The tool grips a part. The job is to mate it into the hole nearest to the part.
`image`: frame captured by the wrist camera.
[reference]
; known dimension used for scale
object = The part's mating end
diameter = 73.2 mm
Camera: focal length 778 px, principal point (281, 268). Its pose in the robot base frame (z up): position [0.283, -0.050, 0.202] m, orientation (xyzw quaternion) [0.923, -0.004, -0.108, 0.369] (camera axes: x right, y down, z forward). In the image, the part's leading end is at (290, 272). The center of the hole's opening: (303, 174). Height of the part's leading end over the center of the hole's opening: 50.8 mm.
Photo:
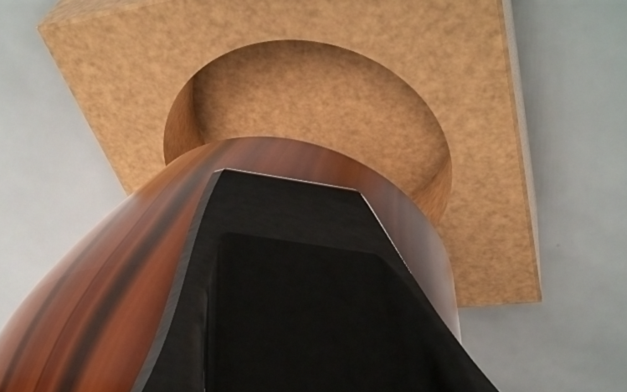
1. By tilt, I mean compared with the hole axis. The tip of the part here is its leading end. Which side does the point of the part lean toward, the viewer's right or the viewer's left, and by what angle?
The viewer's right, 5°
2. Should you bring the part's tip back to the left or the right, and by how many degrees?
The left, 5°
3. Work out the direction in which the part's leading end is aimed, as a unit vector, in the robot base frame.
[0.08, -0.03, -1.00]
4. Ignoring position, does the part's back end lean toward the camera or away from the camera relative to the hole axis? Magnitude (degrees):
toward, 1 degree
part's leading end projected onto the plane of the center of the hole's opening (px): (329, 128)
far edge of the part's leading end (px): (261, 369)
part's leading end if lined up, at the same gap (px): (261, 318)
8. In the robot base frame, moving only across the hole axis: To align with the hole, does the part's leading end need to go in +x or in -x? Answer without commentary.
-x
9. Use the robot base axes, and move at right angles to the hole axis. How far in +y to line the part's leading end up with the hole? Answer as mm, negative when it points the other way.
-14.1
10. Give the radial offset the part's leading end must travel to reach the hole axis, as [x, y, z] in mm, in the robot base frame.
[-7.3, -14.1, 0.0]
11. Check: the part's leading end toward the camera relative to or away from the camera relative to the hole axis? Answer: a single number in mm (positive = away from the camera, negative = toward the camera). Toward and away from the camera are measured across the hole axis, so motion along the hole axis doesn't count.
-15.6
